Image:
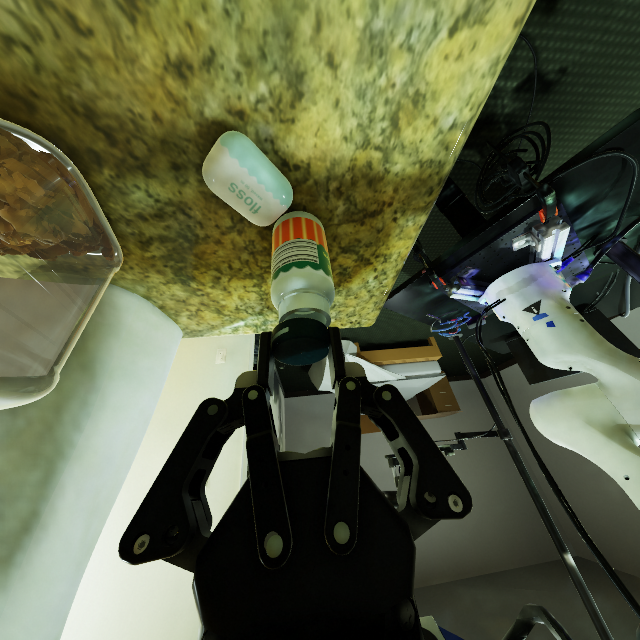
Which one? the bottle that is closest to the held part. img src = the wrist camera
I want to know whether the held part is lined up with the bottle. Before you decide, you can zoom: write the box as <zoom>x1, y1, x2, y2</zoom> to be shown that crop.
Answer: <zoom>240, 240, 370, 370</zoom>
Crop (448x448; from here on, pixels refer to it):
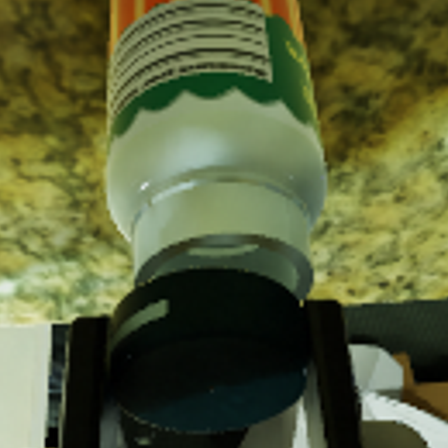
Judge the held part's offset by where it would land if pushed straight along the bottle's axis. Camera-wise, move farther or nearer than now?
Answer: Nearer
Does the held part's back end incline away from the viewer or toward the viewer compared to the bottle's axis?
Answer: Toward
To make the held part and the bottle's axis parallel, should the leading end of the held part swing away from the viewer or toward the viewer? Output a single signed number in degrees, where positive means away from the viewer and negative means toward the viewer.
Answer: -5.8
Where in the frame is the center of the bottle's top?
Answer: (225,286)
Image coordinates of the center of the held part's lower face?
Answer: (208,327)
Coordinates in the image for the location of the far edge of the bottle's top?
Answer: (227,330)
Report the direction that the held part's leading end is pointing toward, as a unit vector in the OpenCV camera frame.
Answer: [-0.09, -0.78, 0.62]
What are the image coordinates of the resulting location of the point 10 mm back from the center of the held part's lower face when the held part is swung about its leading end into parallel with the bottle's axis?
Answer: (211,371)
